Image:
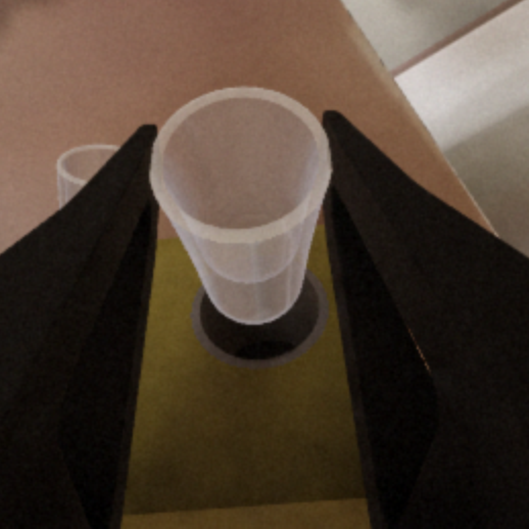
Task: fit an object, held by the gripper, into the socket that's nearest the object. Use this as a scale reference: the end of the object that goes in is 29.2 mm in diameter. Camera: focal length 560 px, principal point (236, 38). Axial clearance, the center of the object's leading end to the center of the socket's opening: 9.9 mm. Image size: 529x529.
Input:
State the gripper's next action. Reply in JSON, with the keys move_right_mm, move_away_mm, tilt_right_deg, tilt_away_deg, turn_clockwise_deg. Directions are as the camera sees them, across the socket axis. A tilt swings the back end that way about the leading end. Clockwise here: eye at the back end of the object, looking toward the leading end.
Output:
{"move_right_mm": 0.4, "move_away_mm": -0.7, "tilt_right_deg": 0, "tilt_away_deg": 21, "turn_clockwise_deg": 0}
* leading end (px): (253, 273)
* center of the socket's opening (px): (259, 305)
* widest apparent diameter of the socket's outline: 120 px
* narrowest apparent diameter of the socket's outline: 98 px
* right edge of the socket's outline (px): (318, 297)
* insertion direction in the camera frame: [0.11, 0.92, 0.37]
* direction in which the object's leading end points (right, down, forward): [0.07, 0.72, 0.69]
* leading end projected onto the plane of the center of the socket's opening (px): (257, 303)
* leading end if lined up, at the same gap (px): (255, 275)
